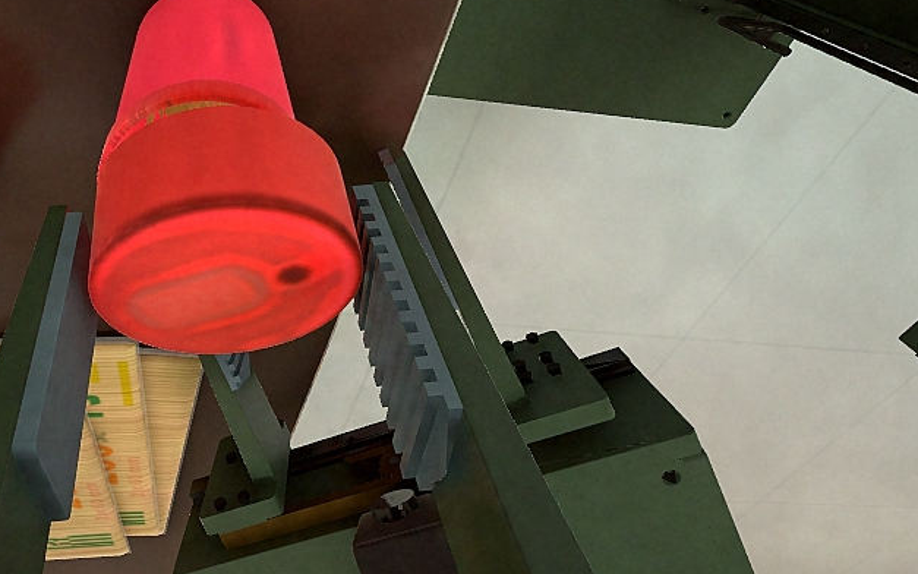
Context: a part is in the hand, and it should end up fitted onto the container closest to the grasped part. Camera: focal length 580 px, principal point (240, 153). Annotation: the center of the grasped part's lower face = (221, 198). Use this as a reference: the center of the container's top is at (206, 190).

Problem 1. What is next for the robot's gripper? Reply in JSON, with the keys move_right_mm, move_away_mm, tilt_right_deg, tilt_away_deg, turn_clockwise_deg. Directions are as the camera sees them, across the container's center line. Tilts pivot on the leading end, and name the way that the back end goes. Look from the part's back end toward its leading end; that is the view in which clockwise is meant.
{"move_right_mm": -3.1, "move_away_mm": 2.2, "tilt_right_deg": -2, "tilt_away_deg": -12, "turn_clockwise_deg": 0}
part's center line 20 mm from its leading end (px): (227, 279)
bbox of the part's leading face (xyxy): [97, 106, 340, 267]
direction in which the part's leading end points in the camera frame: [-0.08, -0.70, 0.70]
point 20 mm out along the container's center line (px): (206, 252)
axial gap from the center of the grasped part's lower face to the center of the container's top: 5.9 mm
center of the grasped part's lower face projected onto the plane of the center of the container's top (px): (220, 182)
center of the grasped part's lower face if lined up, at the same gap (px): (206, 207)
